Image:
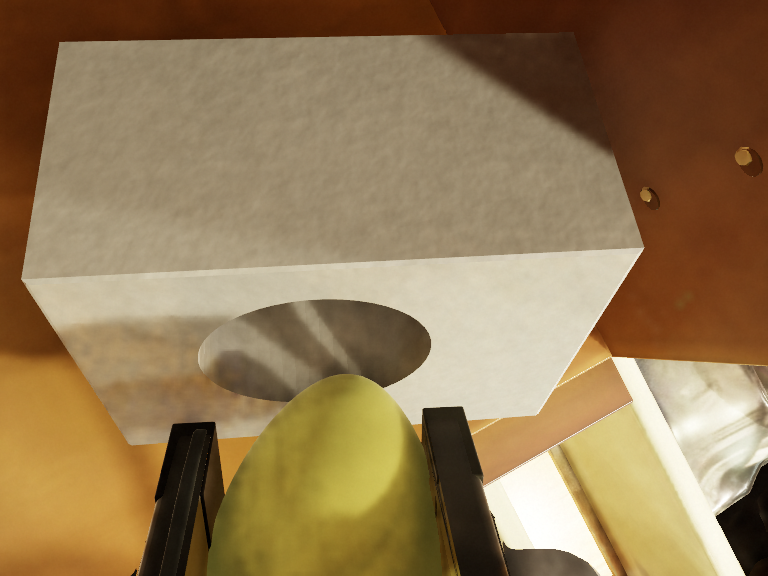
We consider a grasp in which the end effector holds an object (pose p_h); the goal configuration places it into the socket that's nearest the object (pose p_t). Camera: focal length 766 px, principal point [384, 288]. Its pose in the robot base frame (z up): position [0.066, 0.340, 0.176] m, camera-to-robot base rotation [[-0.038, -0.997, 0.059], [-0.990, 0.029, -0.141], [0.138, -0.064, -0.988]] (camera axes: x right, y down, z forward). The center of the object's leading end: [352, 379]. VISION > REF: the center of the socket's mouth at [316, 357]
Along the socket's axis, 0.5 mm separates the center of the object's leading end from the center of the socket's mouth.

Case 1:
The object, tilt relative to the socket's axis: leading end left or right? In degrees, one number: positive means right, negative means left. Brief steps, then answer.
Leading end at [352, 379]
30 mm back along its center line: [330, 551]
If it were straight, that would be at [367, 554]
The difference has a component of 37.1 px left
At about 6.42 px/mm, that's 37.1 / 6.42 = 5.8 mm
Its rear end leans asin(5.8 / 30) = 11° that way, so its leading end points right
So: 11
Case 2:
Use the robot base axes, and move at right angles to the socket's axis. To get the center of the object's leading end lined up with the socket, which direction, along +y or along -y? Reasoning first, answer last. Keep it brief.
Move right ≈ -5.8 mm, along [0.04, -1.00, 0.07]
Move farther from the camera ≈ -9.1 mm, along [-0.46, -0.08, -0.89]
y: -5.8 × -1.0 + -9.1 × -0.08 = 6.5 mm
So: +y
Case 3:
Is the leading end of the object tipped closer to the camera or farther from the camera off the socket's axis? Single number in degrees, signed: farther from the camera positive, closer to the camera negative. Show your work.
If it were straight, the object would be seen about 66° from end-on
It's seen about 63° from end-on
Its rear end leans 66 - 63 = 3° closer to the camera, so its leading end points farther from the camera
So: 3
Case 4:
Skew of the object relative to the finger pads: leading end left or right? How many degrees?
Right, 9°
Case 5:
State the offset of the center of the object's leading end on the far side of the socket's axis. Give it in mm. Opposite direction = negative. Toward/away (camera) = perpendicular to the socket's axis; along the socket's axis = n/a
9.1
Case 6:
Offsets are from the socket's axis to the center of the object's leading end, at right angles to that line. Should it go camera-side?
Yes.
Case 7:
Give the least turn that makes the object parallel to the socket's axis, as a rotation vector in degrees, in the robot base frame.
[5, -2, 10]
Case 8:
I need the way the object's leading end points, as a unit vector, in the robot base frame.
[0.85, -0.19, -0.49]
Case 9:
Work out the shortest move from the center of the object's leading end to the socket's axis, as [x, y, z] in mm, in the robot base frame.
[3.9, 6.5, 7.7]
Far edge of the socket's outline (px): [322, 401]
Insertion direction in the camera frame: [-0.10, -0.86, 0.50]
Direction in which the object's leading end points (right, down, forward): [0.09, -0.82, 0.56]
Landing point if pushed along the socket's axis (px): [351, 376]
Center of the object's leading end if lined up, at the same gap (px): [316, 359]
